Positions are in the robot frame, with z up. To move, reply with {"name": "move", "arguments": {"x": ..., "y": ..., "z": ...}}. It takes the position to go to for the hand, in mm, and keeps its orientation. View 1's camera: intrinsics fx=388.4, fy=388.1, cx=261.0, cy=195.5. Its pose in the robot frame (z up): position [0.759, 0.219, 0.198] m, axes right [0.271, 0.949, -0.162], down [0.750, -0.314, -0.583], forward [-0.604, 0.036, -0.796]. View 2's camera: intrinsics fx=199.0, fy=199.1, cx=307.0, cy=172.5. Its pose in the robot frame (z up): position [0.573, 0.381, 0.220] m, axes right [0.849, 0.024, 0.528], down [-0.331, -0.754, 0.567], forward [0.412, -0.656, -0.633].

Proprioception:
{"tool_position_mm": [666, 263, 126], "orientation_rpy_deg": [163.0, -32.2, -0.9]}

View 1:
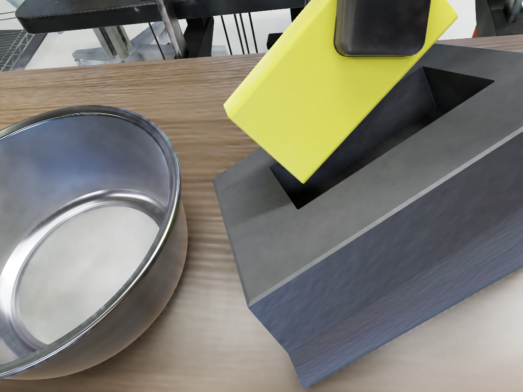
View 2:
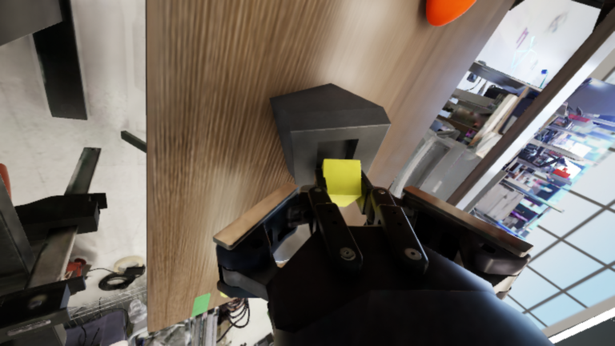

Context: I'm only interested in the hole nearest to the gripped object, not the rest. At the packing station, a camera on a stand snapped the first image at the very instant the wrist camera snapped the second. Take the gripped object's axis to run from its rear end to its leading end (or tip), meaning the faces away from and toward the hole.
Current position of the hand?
[666, 263, 126]
